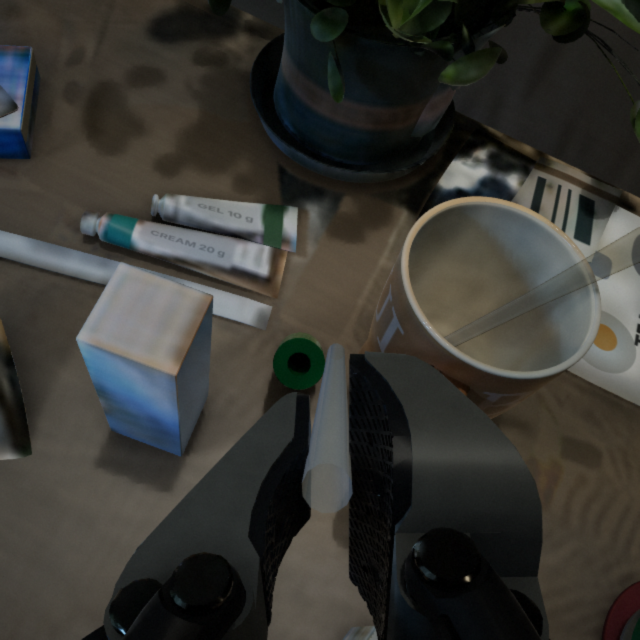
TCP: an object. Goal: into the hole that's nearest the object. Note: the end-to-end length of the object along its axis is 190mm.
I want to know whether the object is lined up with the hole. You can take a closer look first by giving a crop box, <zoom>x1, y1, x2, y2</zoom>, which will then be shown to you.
<zoom>250, 260, 410, 420</zoom>
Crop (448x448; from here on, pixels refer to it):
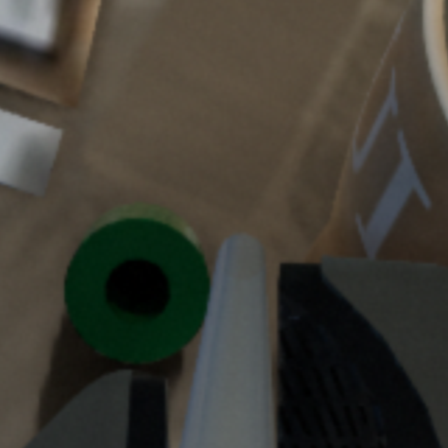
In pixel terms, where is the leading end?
(241, 257)
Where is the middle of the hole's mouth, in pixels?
(137, 291)
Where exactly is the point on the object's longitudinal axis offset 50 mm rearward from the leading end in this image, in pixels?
(239, 297)
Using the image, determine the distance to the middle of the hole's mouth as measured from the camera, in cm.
31.3 cm
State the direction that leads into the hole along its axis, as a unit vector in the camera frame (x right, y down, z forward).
[-0.02, -0.04, 1.00]
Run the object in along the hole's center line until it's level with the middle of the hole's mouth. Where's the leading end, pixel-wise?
(234, 242)
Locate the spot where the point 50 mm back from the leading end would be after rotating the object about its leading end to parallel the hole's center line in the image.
(259, 292)
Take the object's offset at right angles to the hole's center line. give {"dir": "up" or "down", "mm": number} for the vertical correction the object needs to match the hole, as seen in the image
{"dir": "down", "mm": 8.9}
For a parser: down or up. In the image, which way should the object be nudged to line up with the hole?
down
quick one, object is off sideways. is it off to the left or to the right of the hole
to the right
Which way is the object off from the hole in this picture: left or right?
right
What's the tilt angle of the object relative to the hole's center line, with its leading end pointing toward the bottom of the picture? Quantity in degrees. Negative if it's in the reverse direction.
-1
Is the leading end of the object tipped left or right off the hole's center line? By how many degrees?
Right, 3°
